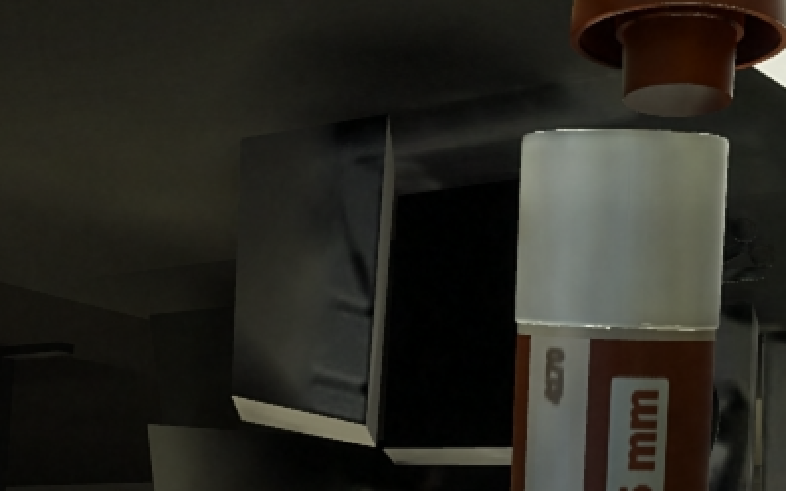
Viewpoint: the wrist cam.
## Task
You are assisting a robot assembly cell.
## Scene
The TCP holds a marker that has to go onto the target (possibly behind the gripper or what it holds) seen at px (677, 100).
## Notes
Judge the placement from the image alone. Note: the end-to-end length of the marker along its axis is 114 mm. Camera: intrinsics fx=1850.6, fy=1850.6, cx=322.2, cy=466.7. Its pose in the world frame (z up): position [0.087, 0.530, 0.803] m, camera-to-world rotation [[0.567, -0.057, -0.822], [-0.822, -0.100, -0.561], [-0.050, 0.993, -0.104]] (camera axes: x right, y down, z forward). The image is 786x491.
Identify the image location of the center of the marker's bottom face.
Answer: (624, 136)
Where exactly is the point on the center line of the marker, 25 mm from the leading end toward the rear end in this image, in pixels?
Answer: (611, 420)
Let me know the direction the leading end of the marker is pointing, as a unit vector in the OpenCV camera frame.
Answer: [0.03, -0.99, -0.11]
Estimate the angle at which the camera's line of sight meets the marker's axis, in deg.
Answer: 86 degrees
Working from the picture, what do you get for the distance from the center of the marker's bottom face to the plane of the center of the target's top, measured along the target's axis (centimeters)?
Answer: 0.21 cm
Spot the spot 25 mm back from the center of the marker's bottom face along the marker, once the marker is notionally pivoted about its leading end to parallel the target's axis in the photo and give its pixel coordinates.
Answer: (614, 419)
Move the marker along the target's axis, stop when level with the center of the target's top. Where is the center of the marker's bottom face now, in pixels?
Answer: (625, 113)
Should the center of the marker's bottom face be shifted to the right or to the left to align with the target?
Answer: right
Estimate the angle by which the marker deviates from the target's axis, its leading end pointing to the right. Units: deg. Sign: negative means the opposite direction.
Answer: 1
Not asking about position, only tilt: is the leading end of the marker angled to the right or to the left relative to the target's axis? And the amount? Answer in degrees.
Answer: right, 1 degree
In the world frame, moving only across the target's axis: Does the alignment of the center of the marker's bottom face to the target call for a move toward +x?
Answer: yes
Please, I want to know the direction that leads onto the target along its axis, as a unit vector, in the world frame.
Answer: [0.00, 0.00, -1.00]
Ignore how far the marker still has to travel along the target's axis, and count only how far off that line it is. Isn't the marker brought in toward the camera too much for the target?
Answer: No
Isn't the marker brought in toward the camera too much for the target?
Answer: No
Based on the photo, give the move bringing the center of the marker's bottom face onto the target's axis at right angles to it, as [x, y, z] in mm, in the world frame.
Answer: [5.6, -0.7, 0.0]
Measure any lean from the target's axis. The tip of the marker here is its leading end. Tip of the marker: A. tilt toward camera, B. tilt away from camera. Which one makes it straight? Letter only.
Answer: B
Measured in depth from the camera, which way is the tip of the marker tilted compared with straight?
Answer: Toward the camera
